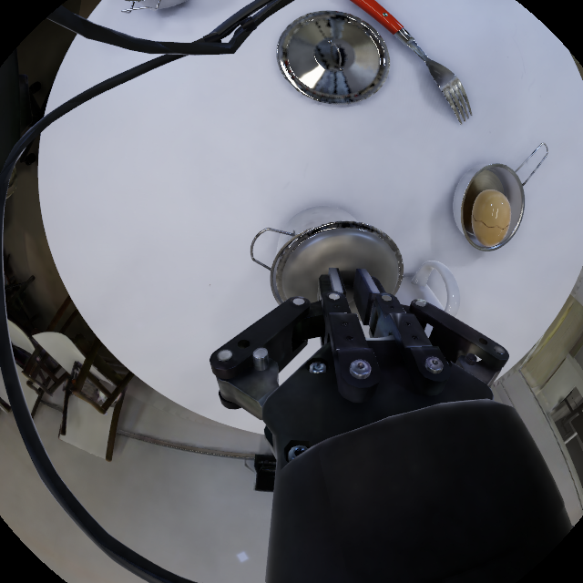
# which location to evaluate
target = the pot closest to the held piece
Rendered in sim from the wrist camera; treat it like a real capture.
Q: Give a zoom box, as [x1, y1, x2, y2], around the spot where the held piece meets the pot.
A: [230, 130, 460, 360]
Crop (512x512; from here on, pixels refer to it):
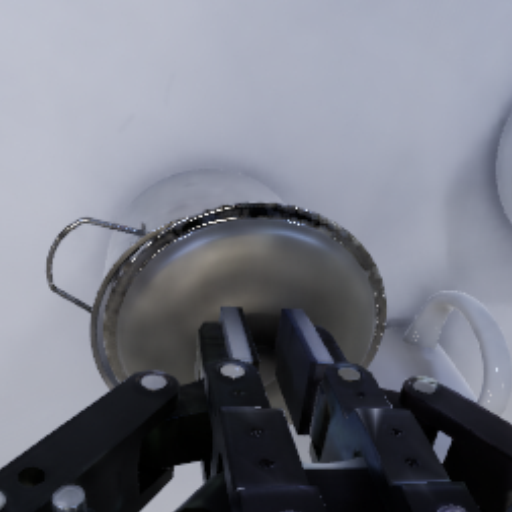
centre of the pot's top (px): (222, 337)
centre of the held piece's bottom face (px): (248, 335)
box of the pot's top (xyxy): [91, 212, 349, 438]
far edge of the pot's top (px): (246, 434)
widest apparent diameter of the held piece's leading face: 285 px
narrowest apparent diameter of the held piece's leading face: 228 px
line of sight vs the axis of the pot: 32.1°
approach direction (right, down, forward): [0.02, -0.55, 0.83]
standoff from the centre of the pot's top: 13.2 mm
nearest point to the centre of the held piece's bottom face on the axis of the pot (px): (226, 358)
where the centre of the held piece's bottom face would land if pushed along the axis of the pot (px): (242, 315)
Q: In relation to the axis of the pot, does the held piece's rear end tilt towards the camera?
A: no
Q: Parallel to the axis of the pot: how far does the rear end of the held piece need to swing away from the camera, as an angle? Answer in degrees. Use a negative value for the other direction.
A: -6.2
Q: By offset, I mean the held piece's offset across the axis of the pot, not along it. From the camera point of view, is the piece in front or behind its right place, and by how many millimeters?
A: In front, 6.7 mm
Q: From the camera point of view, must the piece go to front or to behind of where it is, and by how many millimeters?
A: To behind, 6.7 mm
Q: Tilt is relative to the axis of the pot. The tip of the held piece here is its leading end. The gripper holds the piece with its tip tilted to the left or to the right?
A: The tip is tilted to the right.
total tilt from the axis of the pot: 6.6°
